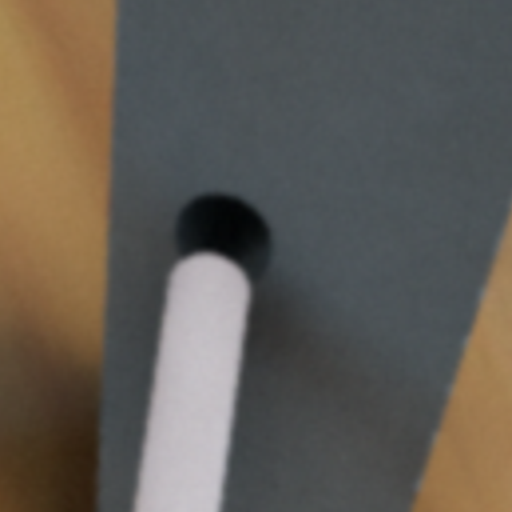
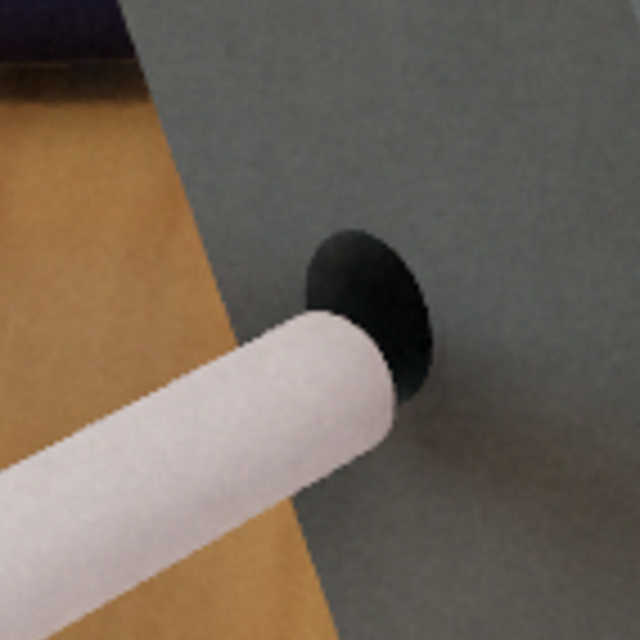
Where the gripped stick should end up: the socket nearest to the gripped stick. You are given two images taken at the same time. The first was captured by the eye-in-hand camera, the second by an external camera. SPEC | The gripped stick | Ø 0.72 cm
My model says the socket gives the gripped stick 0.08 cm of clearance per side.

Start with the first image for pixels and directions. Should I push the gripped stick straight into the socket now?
Not yet. Swing the gripped stick's rear end 6° left and 5° to the near side, pivoting on its leading end. Move the gripped stick 2.3 mm to the near side. Then push it straight in.
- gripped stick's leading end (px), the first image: (210, 283)
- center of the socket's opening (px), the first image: (223, 242)
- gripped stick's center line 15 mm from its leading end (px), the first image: (188, 431)
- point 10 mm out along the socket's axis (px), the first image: (199, 329)
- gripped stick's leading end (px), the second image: (341, 379)
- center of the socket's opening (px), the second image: (367, 319)
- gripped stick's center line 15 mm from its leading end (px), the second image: (130, 495)
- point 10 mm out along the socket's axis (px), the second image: (210, 376)
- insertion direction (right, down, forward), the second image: [0.77, -0.29, 0.58]
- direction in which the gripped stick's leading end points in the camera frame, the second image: [0.67, -0.36, 0.65]
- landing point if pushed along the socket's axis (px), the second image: (376, 365)
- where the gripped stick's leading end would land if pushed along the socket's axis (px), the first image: (215, 263)
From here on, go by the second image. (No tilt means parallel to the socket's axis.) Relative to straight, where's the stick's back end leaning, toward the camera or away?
It's leaning toward the camera.
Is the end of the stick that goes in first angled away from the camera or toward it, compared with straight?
away
